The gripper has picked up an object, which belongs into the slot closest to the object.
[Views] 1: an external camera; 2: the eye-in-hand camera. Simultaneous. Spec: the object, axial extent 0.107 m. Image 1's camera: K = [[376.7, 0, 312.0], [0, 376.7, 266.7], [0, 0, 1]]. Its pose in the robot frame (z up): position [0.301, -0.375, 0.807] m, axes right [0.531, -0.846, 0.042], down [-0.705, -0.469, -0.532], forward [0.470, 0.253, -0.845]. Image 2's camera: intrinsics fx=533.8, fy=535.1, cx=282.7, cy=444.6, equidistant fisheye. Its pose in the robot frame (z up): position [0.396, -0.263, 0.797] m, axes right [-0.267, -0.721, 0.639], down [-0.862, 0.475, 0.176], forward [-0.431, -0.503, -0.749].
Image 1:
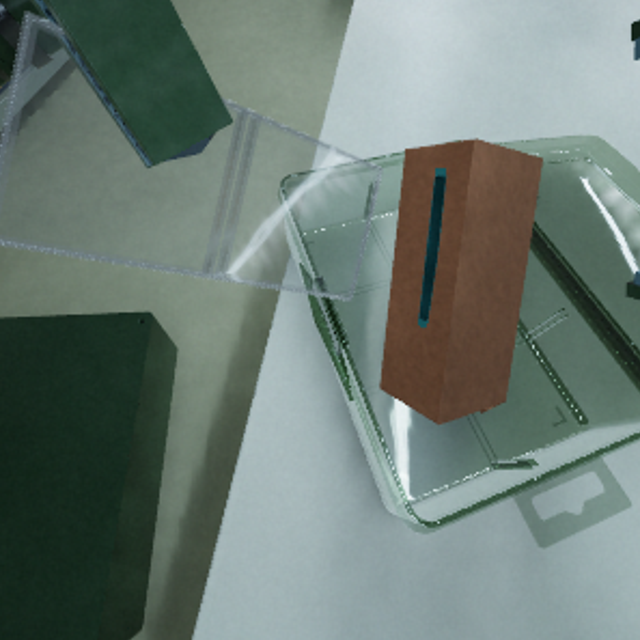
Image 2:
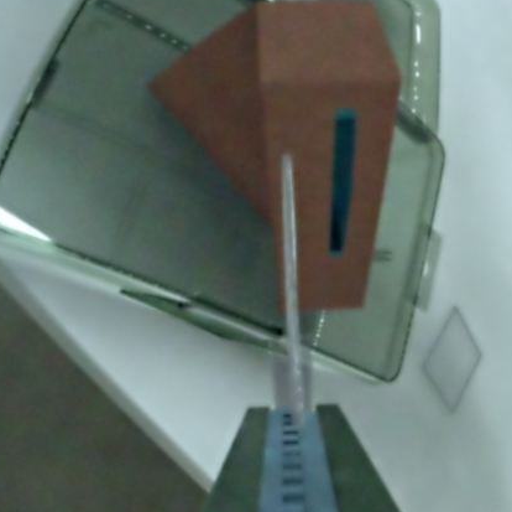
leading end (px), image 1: [367, 235]
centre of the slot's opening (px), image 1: [432, 250]
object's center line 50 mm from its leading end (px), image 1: [244, 198]
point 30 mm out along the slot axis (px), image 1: [370, 248]
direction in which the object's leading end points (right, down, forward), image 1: [0.81, 0.17, 0.56]
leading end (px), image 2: [290, 239]
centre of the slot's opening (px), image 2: [341, 192]
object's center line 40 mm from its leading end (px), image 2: [300, 369]
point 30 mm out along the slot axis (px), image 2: [354, 280]
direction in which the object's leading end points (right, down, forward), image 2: [-0.04, -0.89, 0.46]
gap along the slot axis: 19.0 mm
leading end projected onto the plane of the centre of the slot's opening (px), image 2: [287, 186]
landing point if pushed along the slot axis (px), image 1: [403, 237]
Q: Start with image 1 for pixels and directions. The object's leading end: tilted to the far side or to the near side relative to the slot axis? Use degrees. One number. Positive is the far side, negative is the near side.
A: 1
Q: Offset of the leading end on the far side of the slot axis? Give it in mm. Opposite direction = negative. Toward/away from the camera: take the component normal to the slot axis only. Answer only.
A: 14.5
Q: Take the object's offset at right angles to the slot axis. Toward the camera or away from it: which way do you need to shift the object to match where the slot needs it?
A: Toward
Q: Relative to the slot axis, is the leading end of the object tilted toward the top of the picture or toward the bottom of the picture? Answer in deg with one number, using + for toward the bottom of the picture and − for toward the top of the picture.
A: 10
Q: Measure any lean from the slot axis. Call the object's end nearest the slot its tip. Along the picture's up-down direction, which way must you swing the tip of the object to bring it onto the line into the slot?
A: Upward
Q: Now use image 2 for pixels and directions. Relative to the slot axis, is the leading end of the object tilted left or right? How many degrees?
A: left, 1 deg
